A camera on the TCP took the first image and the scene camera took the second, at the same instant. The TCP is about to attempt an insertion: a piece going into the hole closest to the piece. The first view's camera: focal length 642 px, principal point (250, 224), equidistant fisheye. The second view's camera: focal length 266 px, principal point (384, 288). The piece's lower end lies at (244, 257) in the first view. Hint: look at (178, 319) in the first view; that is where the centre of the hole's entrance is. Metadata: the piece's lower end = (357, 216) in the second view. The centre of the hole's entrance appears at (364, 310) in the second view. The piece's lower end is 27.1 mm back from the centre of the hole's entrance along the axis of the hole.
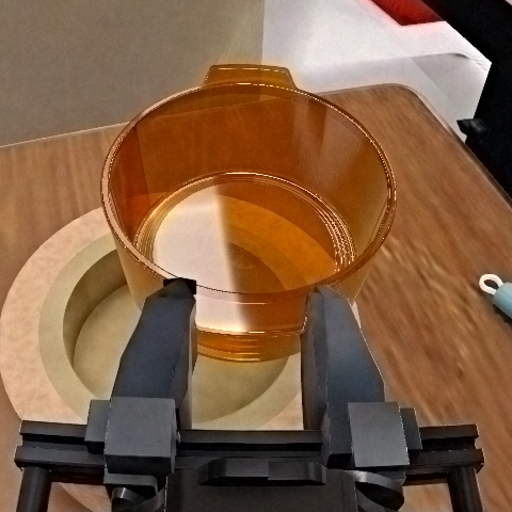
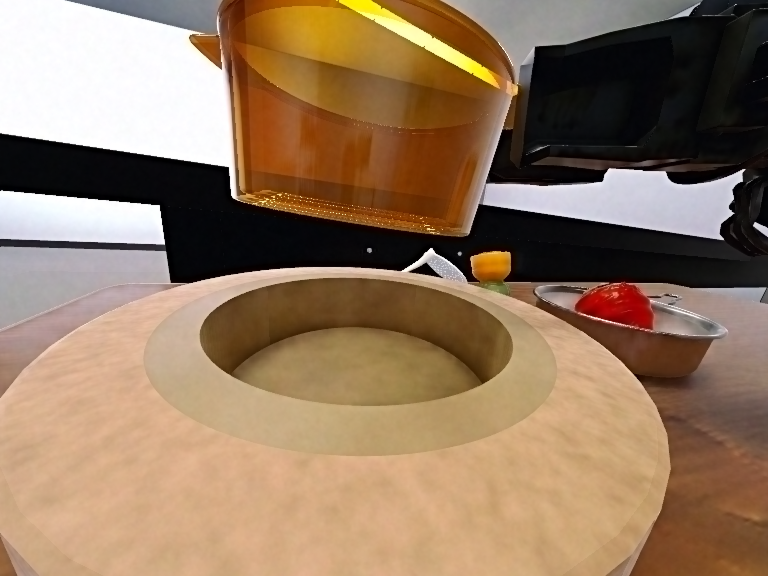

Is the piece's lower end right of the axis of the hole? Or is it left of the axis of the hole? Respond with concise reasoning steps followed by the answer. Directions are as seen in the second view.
Bottom at (357, 216), hole at (364, 310)
Gap along the axis ≈ 27.1 mm
Pushed straight in, it lands at (353, 289)
Its miss has a component of 11.7 px left
Scale that way ≈ 2.91 px/mm
Offset = 11.7 / 2.91 = 4.0 mm
Answer: left
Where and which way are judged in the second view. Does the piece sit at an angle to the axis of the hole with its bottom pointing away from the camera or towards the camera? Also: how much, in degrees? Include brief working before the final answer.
If it were straight, the piece would be seen about 89° from end-on
It's seen about 88° from end-on
Its upper end leans 89 - 88 = 1° towards the camera, so its bottom points away from the camera
Answer: 1 degree away
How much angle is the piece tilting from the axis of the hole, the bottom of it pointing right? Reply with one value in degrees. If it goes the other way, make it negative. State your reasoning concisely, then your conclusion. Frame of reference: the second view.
Bottom at (357, 216)
30 mm back along its center line: (369, 122)
If it were straight, that would be at (361, 122)
The difference has a component of 7.5 px right
At about 3.08 px/mm, that's 7.5 / 3.08 = 2.4 mm
Its upper end leans asin(2.4 / 30) = 5° that way, so its bottom points left
Answer: -5
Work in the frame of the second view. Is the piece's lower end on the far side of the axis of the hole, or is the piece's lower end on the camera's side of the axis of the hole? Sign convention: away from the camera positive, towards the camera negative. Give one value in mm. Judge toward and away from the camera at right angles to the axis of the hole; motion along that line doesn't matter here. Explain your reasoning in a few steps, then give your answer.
The second view: bottom at (357, 216), hole at (364, 310)
The first view: bottom at (244, 257), hole at (178, 319)
Let g be the gap along the axis, d the offset away from the second view's camera, and s the offset to the right in the second view
s ≈ -4.0 mm
In the second view it looks 33.4 mm out along the axis: 0.94 g + 0.35 d + 0.01 s = 33.4
In the first view it looks 22.7 mm across the axis (right is positive): 1.0 d + 0.02 s = 22.7
Solving: g = 27.1 mm, d = 22.8 mm
Answer: 22.8
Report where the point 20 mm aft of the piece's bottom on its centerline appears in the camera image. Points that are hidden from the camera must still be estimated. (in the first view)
(246, 219)
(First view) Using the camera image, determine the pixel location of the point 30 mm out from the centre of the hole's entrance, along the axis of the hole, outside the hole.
(175, 265)
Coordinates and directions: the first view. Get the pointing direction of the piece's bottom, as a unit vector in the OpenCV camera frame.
[-0.05, 0.62, 0.78]
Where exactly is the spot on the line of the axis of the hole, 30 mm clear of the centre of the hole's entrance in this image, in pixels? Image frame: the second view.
(370, 208)
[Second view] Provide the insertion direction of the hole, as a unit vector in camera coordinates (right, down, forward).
[-0.08, 0.96, 0.27]
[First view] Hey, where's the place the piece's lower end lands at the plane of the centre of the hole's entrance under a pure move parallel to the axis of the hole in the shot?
(240, 305)
